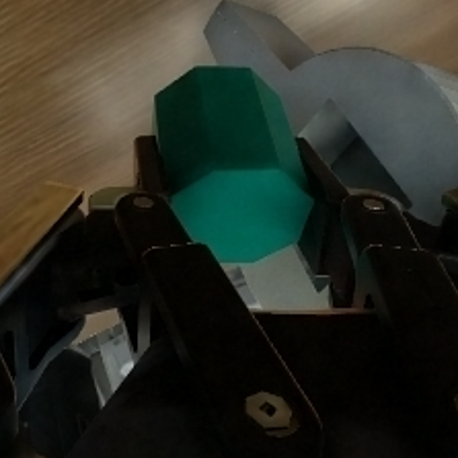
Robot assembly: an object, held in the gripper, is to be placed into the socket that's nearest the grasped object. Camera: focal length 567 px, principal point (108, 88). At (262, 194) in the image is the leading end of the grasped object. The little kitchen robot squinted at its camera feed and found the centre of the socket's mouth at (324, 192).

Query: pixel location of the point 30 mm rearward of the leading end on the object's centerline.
(198, 141)

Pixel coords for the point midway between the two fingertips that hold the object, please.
(216, 163)

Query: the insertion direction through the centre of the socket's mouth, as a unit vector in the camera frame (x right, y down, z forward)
[0.89, 0.21, 0.41]

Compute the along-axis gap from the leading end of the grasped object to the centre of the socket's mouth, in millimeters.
19.7 mm

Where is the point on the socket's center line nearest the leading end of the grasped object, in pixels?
(274, 182)

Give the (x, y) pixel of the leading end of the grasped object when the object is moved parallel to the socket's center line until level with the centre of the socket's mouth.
(311, 202)

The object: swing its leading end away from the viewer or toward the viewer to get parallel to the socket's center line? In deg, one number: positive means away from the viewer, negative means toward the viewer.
-8.3

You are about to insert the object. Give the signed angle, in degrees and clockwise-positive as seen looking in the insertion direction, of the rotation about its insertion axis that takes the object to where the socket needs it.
-6.6°

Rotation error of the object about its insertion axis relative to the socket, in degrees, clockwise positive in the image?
+6.6

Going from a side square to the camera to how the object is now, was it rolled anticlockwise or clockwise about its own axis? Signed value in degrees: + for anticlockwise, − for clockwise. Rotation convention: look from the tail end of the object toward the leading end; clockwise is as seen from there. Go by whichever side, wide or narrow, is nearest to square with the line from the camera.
-28.0

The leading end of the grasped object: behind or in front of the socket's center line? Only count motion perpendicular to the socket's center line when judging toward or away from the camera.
behind

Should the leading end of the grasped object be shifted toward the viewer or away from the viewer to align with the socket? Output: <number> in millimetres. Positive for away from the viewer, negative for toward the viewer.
-4.4

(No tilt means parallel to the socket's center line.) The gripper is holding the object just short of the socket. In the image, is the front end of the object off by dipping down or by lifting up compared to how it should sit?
down

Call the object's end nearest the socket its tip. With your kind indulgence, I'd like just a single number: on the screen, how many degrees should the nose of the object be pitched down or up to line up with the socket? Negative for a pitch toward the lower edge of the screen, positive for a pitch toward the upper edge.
+21.7°
